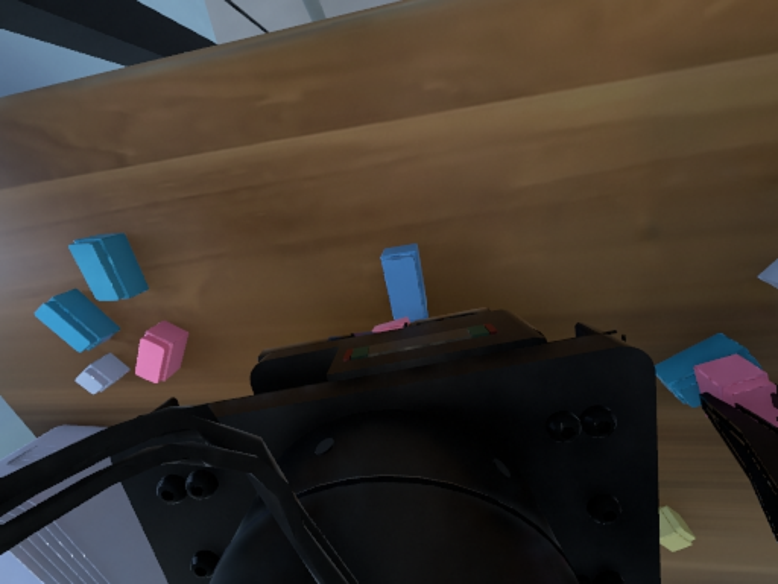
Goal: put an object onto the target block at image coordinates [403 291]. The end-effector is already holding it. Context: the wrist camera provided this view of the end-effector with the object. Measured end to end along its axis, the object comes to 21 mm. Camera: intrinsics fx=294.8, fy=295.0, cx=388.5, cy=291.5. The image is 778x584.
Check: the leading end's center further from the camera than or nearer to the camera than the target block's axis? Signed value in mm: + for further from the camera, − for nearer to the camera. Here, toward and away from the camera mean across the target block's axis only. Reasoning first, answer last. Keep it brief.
Leading end at (396, 338), target block at (403, 291)
Gap along the axis ≈ 9.5 mm
Pushed straight on, it lands at (397, 329)
Its miss has a component of 38.8 px further from the camera
Scale that way ≈ 1.56 px/mm
Offset = 38.8 / 1.56 = 24.9 mm
Answer: 24.9
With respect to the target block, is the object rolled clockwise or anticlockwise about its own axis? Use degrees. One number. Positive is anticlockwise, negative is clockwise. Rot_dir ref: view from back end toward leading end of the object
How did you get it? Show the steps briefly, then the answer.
Across its leading end, its midline runs from (379, 343) to (413, 333)
Matched to the target block, that would run from (378, 341) to (414, 335)
So it's rolled about 8° anticlockwise
Answer: 8
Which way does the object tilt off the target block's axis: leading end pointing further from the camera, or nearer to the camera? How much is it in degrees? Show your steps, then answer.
Leading end at (396, 338)
10 mm back along its center line: (395, 342)
If it were straight, that would be at (394, 349)
The difference has a component of 5.8 px nearer to the camera
At about 1.59 px/mm, that's 5.8 / 1.59 = 3.6 mm
Its back end leans asin(3.6 / 10) = 21° that way, so its leading end points further from the camera
Answer: Further, 21 degrees
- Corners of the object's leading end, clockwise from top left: (373, 326), (408, 316), (418, 350), (384, 360)
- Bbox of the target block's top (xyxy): [381, 256, 424, 322]
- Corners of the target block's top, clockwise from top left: (381, 261), (414, 256), (424, 319), (394, 322)
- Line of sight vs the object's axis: 12 degrees
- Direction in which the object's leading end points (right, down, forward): [0.06, -0.05, 1.00]
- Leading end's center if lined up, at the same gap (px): (402, 298)
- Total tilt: 22 degrees
